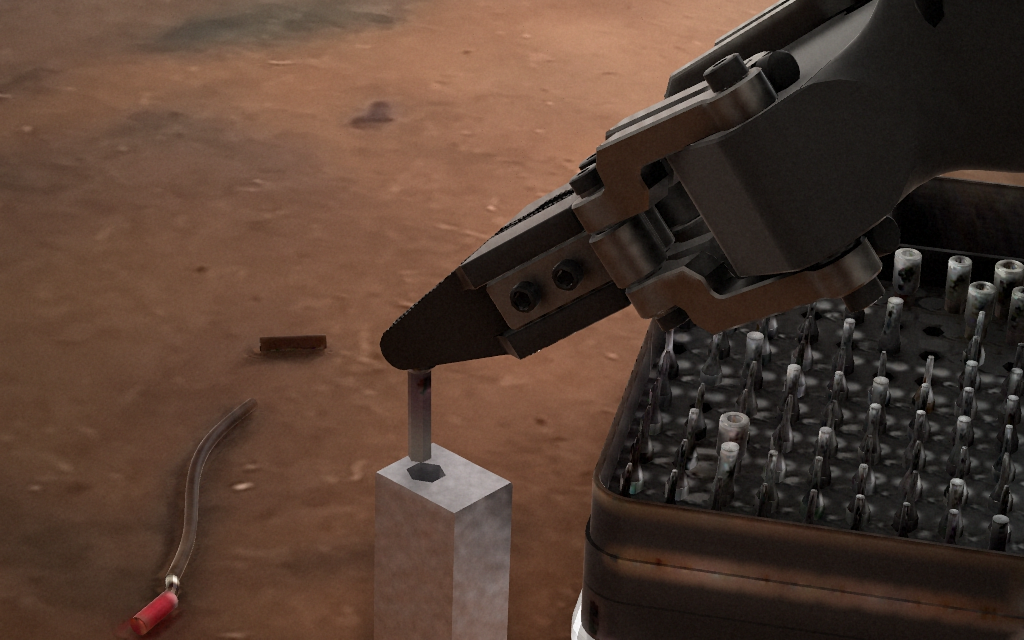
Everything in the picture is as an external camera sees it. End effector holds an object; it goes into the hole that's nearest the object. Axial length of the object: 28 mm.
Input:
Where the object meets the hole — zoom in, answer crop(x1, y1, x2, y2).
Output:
crop(340, 350, 500, 510)
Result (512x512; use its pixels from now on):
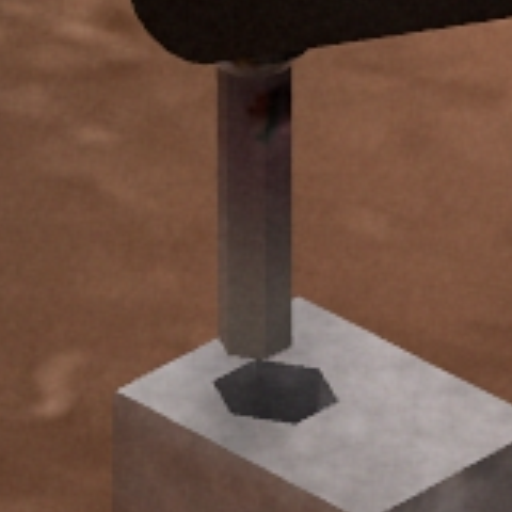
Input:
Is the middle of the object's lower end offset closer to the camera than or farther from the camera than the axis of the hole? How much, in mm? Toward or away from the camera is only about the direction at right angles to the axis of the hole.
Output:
Farther, 2 mm
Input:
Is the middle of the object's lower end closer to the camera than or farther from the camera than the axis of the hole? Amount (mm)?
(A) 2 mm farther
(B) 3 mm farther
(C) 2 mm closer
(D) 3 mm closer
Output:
A
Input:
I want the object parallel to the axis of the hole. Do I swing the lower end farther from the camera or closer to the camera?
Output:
Farther
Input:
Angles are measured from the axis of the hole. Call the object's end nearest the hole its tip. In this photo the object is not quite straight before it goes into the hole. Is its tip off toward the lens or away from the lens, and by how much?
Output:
Toward the lens, 2°
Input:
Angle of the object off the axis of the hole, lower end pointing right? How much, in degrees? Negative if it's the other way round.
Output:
1
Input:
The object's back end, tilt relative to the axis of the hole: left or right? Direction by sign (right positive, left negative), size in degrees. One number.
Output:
-1
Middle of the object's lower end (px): (255, 342)
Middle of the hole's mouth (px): (275, 391)
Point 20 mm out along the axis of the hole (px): (281, 101)
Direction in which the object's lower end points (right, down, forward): [-0.01, 0.90, 0.44]
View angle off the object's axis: 61°
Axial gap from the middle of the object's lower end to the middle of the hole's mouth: 2 mm
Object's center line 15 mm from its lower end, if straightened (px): (259, 125)
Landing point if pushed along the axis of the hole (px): (254, 377)
